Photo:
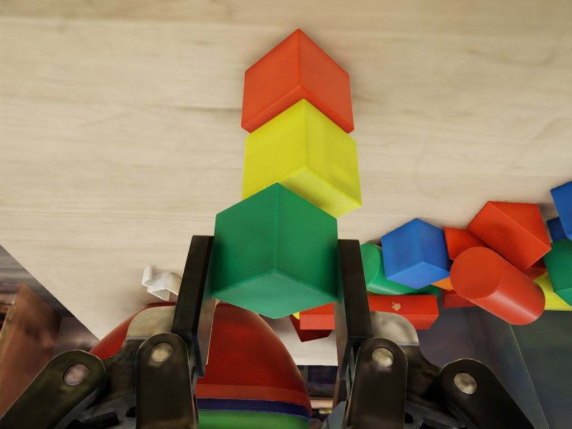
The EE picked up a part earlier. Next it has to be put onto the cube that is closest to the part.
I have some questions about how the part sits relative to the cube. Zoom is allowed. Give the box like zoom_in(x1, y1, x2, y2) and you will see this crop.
zoom_in(120, 90, 420, 390)
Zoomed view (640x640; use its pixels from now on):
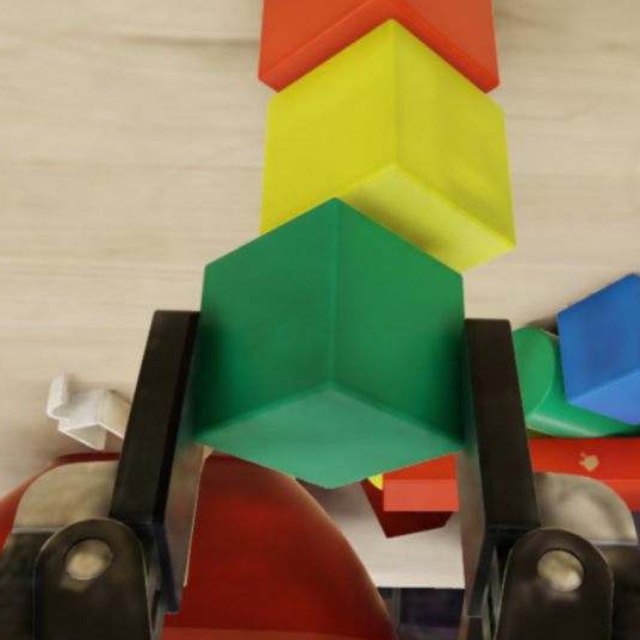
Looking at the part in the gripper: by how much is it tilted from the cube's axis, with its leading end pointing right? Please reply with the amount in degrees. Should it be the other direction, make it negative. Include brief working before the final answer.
Leading end at (334, 268)
20 mm back along its center line: (331, 385)
If it were straight, that would be at (332, 384)
The difference has a component of 0.9 px left
At about 6.79 px/mm, that's 0.9 / 6.79 = 0.1 mm
Its rear end leans asin(0.1 / 20) = 0° that way
So: 0
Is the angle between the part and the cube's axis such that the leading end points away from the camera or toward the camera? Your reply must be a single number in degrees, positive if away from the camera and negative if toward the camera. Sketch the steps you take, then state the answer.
If it were straight, the part would be seen about 59° from end-on
It's seen about 59° from end-on
Its rear end leans 59 - 59 = 0°
So: 0
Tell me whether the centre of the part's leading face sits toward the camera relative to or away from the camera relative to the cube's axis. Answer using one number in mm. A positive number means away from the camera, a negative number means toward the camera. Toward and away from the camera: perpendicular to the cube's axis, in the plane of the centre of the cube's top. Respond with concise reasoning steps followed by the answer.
Leading end at (334, 268), cube at (388, 245)
Gap along the axis ≈ 3.0 mm
Pushed straight on, it lands at (334, 252)
Its miss has a component of 7.4 px away from the camera
Scale that way ≈ 3.39 px/mm
Offset = 7.4 / 3.39 = 2.2 mm
So: 2.2
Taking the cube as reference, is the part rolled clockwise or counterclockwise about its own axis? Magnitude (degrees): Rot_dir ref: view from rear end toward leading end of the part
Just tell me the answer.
0°
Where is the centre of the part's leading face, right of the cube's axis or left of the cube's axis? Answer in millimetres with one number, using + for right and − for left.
-8.5
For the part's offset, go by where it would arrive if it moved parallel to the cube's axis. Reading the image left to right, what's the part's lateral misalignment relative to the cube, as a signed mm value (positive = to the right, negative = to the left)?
-8.5 mm
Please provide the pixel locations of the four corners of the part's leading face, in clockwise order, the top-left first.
(202, 264), (335, 192), (464, 273), (333, 329)
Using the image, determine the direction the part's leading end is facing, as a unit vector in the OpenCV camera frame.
[0.01, -0.86, 0.52]
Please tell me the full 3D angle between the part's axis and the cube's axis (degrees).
1°
